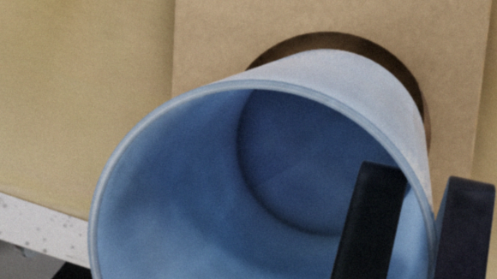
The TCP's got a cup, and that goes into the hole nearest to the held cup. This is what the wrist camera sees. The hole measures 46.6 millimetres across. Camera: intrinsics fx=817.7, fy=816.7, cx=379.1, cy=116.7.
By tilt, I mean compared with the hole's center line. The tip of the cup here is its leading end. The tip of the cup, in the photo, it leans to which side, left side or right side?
right
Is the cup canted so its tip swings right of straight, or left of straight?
Right
